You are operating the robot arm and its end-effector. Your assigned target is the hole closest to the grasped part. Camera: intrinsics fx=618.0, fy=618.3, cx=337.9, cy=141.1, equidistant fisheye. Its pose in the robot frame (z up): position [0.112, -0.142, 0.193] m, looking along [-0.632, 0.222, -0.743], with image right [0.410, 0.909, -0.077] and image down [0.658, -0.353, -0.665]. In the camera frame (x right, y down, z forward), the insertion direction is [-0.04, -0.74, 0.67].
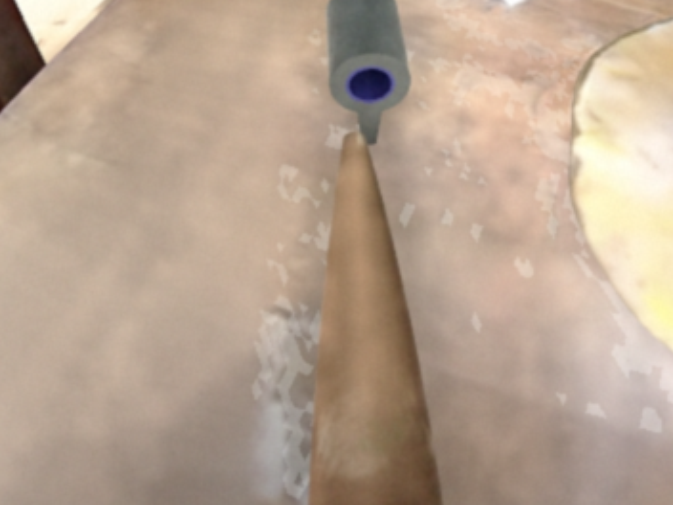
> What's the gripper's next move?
Move the grasped part 0.0060 m to the right and 0.0027 m toward the viewer. Then slide it straight in.
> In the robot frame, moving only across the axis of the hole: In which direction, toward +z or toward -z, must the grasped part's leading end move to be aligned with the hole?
+z
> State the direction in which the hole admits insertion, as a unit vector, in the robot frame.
[-0.93, 0.37, 0.00]
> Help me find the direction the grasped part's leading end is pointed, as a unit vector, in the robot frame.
[-0.92, 0.38, -0.03]
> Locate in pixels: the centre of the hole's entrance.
(370, 84)
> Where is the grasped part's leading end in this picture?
(354, 136)
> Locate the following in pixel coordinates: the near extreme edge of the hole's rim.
(369, 69)
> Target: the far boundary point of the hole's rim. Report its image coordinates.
(371, 100)
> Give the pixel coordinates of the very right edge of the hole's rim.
(391, 82)
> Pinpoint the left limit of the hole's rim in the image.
(349, 87)
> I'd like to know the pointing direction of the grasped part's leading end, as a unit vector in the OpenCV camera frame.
[-0.03, -0.72, 0.69]
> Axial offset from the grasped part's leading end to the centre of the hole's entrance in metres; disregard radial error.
0.0172 m
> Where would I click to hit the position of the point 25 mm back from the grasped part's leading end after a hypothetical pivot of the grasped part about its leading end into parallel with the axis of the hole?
(359, 210)
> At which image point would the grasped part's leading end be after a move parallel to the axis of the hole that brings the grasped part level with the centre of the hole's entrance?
(350, 93)
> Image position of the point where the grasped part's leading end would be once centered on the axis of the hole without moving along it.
(375, 127)
